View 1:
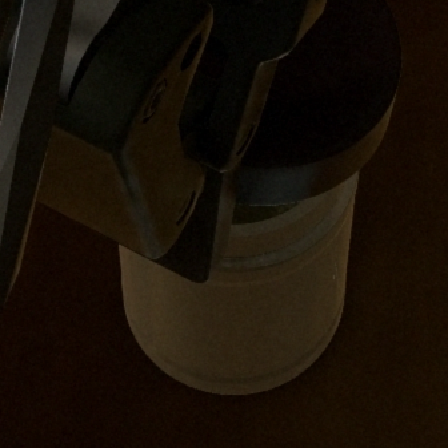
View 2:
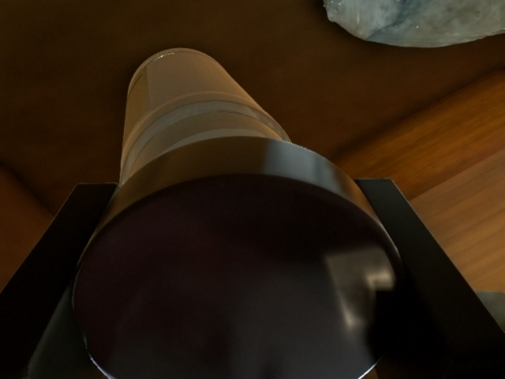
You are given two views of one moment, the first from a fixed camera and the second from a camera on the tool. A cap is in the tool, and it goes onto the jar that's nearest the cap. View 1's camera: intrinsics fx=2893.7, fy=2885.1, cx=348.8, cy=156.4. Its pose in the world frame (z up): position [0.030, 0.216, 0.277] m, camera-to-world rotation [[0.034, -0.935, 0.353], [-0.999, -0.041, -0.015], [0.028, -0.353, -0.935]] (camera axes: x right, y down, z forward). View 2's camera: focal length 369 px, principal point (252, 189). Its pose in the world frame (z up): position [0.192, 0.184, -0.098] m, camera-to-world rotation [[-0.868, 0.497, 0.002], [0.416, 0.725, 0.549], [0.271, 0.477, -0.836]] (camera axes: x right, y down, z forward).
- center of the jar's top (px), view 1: (234, 124)
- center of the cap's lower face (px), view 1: (252, 85)
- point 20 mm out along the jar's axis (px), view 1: (233, 78)
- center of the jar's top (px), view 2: (225, 218)
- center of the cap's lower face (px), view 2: (240, 265)
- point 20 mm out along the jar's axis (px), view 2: (252, 287)
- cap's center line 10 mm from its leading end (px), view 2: (242, 313)
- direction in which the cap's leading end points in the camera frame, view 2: [-0.05, -0.48, 0.87]
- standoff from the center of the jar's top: 0.0174 m
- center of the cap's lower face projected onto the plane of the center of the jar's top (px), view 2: (219, 208)
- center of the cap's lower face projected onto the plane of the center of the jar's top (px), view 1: (252, 125)
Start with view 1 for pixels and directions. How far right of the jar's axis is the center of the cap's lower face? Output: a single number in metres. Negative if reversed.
0.0030
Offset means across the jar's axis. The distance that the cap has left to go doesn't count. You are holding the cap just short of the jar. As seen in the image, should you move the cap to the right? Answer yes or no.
No
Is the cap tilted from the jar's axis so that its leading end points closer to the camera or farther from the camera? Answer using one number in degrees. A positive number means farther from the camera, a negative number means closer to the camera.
-11
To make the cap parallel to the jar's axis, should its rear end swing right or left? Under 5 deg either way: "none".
left
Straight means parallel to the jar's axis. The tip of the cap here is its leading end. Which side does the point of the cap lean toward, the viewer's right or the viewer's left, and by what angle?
The viewer's left, 7°
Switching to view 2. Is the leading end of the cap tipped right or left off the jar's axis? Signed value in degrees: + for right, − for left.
12
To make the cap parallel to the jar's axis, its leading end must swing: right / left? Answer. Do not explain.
left
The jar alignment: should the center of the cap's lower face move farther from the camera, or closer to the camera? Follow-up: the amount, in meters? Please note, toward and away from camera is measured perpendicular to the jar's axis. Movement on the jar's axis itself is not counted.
farther, 0.0029 m
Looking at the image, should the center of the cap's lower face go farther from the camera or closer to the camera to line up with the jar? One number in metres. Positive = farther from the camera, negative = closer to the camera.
0.0029
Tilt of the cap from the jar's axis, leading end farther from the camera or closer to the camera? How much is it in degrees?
farther, 4 deg
